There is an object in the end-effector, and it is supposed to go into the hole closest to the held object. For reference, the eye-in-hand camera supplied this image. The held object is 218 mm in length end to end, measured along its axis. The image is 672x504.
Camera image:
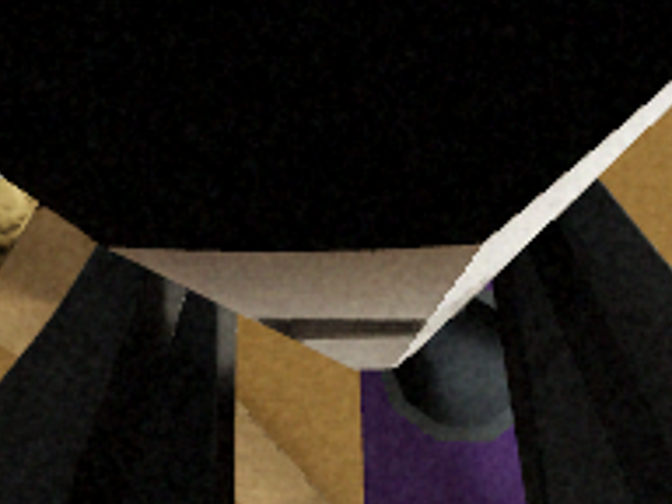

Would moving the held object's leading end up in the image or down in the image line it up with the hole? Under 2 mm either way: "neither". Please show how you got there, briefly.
Leading end at (370, 307), hole at (456, 356)
Gap along the axis ≈ 4.8 mm
Pushed straight in, it lands at (372, 311)
Its miss has a component of 48.3 px up in the image
Scale that way ≈ 3.48 px/mm
Offset = 48.3 / 3.48 = 13.9 mm
Final answer: Down
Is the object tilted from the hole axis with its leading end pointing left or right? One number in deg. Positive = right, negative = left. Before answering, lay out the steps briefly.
Leading end at (370, 307)
50 mm back along its center line: (366, 278)
If it were straight, that would be at (348, 251)
The difference has a component of 16.1 px right
At about 4.62 px/mm, that's 16.1 / 4.62 = 3.5 mm
Its back end leans asin(3.5 / 50) = 4° that way, so its leading end points left
Final answer: -4
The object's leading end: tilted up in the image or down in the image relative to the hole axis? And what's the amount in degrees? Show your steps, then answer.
Leading end at (370, 307)
50 mm back along its center line: (366, 278)
If it were straight, that would be at (348, 251)
The difference has a component of 27.5 px down in the image
At about 4.46 px/mm, that's 27.5 / 4.46 = 6.2 mm
Its back end leans asin(6.2 / 50) = 7° that way, so its leading end points up in the image
Final answer: Up, 7°
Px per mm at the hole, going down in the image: 3.7
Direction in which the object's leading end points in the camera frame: [0.10, 0.34, 0.93]
